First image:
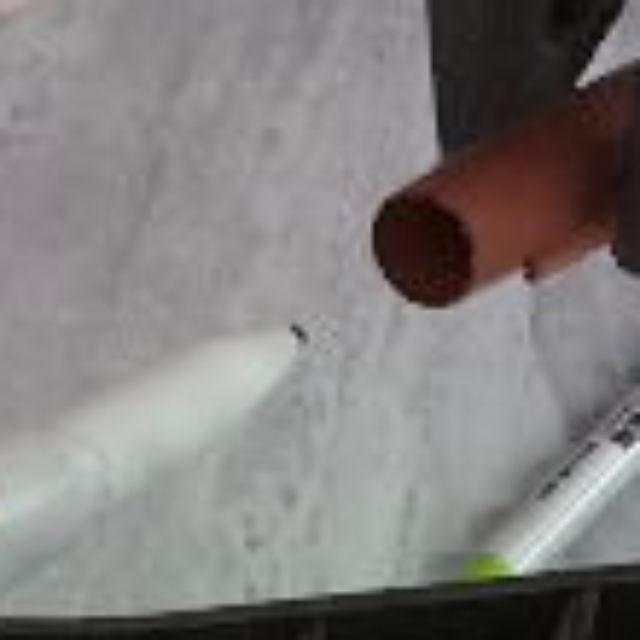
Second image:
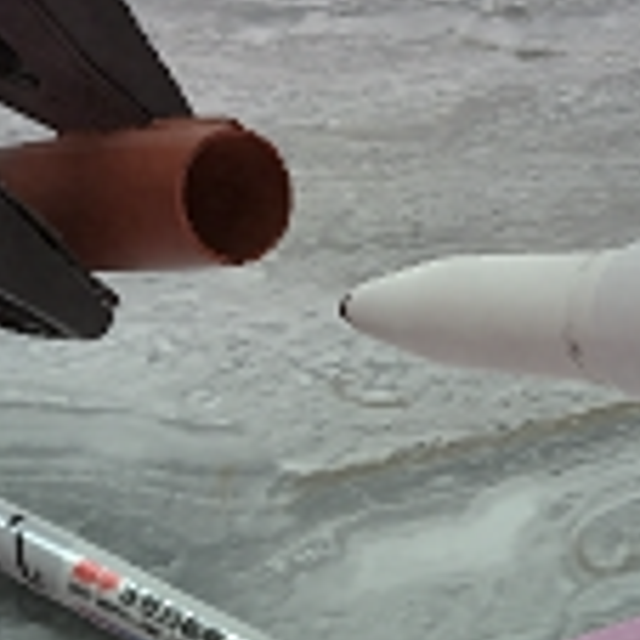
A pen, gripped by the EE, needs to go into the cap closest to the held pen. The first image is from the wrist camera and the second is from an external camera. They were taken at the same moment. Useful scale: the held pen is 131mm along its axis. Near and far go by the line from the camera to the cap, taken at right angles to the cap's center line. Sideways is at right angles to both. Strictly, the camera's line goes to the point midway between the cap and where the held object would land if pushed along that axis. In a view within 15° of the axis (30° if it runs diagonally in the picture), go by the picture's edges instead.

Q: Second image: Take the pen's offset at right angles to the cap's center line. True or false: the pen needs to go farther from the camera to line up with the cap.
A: False
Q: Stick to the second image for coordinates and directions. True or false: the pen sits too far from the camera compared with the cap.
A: True
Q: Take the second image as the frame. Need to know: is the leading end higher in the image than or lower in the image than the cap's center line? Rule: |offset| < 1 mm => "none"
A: Lower
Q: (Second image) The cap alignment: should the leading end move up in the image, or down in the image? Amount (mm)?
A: Up, 9 mm
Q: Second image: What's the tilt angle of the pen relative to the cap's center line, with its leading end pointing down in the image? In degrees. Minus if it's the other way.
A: 0
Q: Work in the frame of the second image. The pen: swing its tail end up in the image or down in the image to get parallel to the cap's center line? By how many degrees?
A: 0°
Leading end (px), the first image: x=301, y=333
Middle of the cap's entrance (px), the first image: x=422, y=249
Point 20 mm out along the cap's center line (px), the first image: x=274, y=335
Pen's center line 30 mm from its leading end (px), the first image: x=55, y=481
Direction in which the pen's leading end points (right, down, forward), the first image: [0.66, -0.39, 0.64]
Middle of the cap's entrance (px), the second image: x=236, y=196
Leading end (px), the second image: x=345, y=308
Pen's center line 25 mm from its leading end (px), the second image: x=575, y=316
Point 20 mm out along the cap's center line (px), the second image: x=394, y=188
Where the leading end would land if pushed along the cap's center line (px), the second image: x=289, y=306
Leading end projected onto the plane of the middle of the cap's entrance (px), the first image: x=353, y=302
